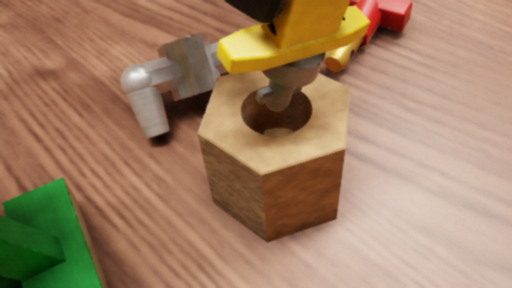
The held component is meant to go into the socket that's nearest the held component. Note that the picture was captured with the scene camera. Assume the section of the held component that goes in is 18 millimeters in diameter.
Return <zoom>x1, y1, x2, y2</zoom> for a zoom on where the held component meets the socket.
<zoom>140, 0, 360, 220</zoom>
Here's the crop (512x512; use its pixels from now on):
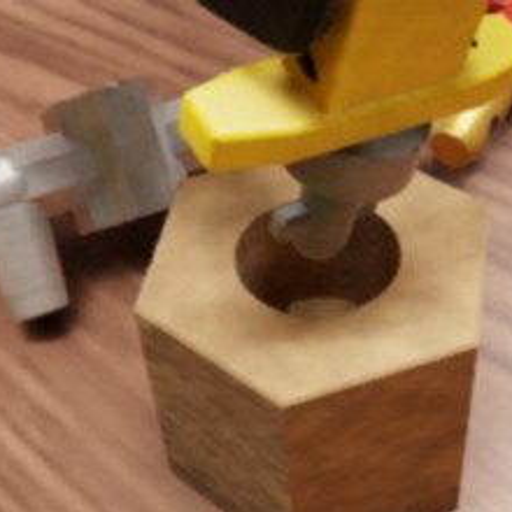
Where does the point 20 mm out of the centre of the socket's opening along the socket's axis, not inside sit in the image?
(312, 142)
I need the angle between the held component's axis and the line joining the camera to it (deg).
43
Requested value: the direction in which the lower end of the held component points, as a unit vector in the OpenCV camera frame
[-0.18, 0.58, 0.79]
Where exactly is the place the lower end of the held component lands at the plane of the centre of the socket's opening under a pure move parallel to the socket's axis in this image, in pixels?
(315, 261)
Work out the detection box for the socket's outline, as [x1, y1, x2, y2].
[234, 197, 400, 315]
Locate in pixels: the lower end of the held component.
(314, 245)
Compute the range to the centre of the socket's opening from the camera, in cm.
15.6 cm
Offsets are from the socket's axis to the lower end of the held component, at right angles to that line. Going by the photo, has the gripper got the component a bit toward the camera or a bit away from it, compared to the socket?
A bit toward the camera, 1 mm.
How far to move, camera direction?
1 mm away from the camera.
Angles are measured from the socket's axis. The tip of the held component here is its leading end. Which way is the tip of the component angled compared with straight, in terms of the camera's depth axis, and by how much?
Away from the camera, 5°
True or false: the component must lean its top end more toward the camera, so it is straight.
False
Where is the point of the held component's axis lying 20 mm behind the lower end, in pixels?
(348, 140)
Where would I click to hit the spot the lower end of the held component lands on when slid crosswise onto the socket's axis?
(316, 237)
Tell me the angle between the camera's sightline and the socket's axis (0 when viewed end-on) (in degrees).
45
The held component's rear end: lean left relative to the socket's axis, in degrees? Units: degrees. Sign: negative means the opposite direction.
-14
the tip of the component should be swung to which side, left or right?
right
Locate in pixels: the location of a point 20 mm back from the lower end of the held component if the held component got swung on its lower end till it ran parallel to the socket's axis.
(309, 130)
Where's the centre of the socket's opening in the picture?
(317, 254)
